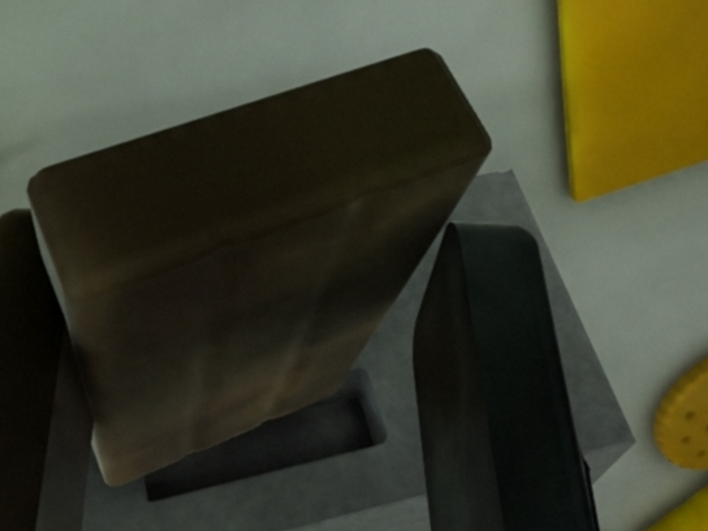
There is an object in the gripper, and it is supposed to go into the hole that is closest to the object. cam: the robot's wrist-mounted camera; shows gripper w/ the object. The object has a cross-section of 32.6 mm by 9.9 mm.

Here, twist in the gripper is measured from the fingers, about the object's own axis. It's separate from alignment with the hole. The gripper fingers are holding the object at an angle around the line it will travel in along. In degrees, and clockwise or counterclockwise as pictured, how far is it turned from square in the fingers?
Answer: 24 degrees, counterclockwise
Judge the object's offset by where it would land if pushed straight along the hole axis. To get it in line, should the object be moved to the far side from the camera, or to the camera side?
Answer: To the camera side, 1.9 mm.
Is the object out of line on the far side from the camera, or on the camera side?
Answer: On the far side from the camera, 1.9 mm.
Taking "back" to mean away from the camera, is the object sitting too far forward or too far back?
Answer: too far back
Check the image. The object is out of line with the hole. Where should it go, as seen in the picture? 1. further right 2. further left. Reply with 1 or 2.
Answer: 1
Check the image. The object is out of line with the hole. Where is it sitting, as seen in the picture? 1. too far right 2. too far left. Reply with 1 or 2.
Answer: 2
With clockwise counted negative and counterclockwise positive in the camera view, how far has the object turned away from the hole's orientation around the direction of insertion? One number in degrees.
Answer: +11°
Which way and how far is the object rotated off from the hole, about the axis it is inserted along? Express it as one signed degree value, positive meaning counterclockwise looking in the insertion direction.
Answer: +11°
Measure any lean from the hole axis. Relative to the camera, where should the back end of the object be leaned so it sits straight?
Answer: Away from the camera
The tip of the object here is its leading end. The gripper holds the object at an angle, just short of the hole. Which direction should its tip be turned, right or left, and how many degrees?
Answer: Right, 6 degrees
